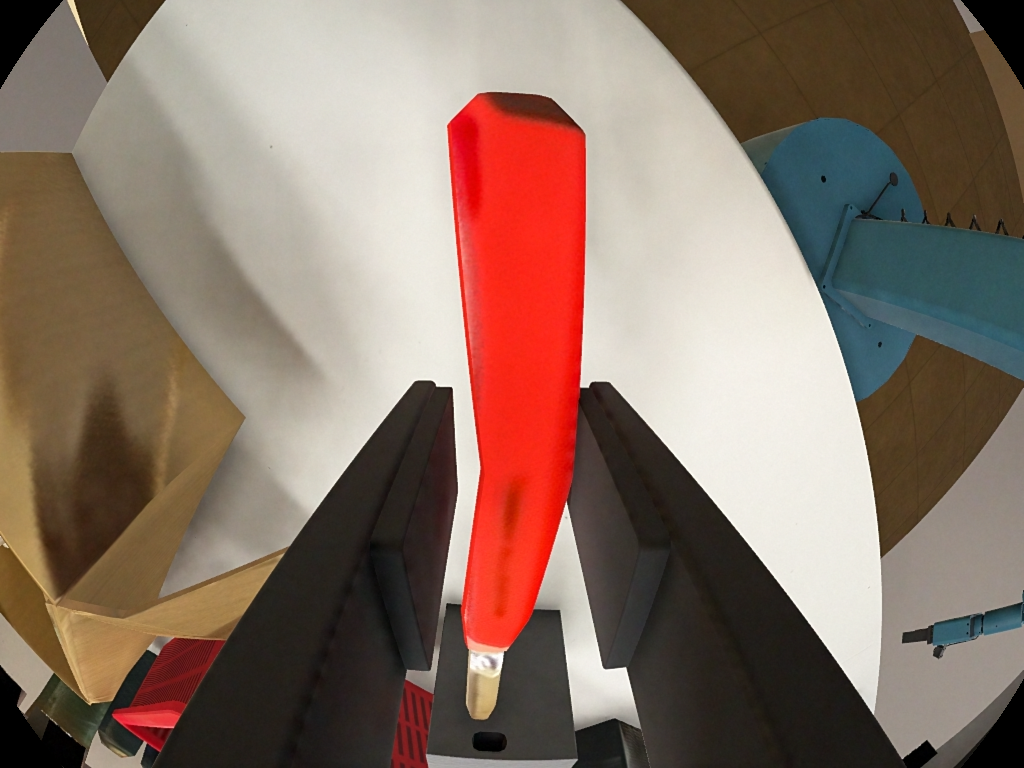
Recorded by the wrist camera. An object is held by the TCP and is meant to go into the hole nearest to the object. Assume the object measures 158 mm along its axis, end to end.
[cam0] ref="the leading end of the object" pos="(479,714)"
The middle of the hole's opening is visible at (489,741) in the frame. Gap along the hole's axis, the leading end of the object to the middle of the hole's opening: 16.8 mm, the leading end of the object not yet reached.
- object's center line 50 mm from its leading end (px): (485,622)
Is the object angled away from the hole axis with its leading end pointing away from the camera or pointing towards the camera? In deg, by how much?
towards, 4 degrees
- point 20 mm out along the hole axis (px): (493,722)
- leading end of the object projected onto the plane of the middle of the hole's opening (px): (477,731)
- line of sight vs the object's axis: 28 degrees
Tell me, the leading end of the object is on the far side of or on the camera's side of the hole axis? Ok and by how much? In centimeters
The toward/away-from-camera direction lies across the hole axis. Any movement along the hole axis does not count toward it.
far side, 0.36 cm
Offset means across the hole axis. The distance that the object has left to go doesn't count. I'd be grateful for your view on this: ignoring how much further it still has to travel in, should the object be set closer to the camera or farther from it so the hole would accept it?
closer
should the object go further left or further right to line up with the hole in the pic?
further right
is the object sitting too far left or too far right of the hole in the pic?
too far left
